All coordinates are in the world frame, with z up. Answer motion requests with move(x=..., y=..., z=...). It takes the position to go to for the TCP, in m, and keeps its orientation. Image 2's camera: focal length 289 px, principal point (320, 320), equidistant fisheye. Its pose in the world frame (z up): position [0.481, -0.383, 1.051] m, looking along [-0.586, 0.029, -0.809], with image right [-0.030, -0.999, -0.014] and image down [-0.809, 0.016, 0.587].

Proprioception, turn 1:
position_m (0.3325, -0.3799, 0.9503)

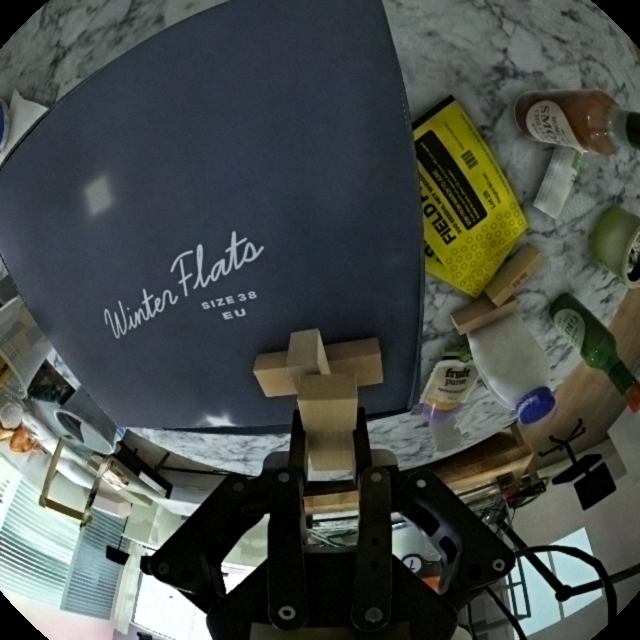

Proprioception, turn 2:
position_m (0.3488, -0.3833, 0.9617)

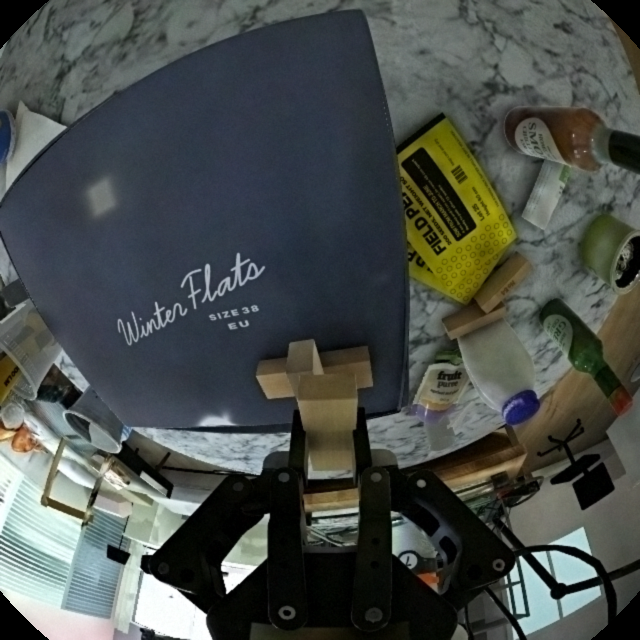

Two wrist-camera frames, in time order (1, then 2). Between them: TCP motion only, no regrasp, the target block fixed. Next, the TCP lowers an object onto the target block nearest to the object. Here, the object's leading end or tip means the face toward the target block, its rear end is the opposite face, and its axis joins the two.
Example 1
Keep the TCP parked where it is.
move(x=0.3488, y=-0.3833, z=0.9617)
